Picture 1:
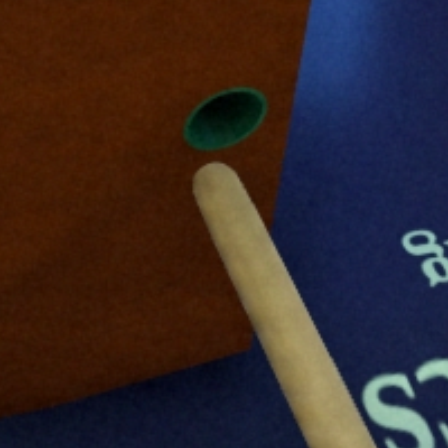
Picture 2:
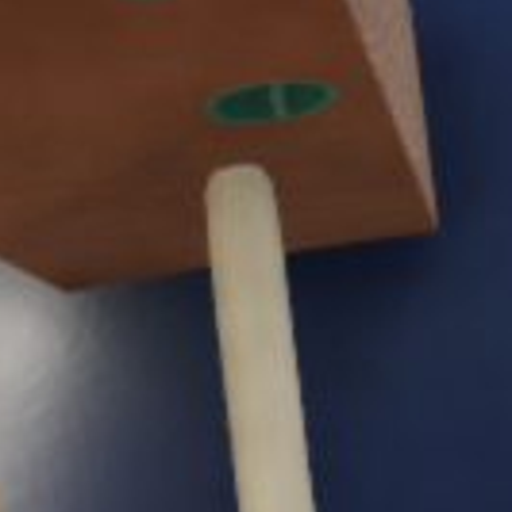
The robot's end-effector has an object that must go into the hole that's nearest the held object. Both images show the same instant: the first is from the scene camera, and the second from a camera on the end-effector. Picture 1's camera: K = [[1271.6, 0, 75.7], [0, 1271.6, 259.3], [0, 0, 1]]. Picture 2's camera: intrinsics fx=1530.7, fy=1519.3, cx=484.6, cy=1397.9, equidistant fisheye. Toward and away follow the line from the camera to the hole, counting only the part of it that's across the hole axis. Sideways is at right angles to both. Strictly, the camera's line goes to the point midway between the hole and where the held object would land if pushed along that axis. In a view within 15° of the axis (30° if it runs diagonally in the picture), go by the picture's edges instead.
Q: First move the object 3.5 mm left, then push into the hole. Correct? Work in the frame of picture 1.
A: Not yet. That move goes the wrong way. Shift the object 3.5 mm right. Then slide it straight in.
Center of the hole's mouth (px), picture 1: [225, 119]
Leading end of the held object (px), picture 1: [210, 174]
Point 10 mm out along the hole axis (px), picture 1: [266, 199]
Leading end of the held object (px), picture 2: [237, 172]
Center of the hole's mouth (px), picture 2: [270, 101]
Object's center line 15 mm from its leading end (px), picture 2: [260, 375]
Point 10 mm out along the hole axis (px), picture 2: [287, 235]
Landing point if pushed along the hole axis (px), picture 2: [230, 118]
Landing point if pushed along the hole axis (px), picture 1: [194, 141]

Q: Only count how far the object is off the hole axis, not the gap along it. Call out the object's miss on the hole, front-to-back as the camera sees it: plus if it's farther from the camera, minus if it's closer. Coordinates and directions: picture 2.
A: +2.4 mm
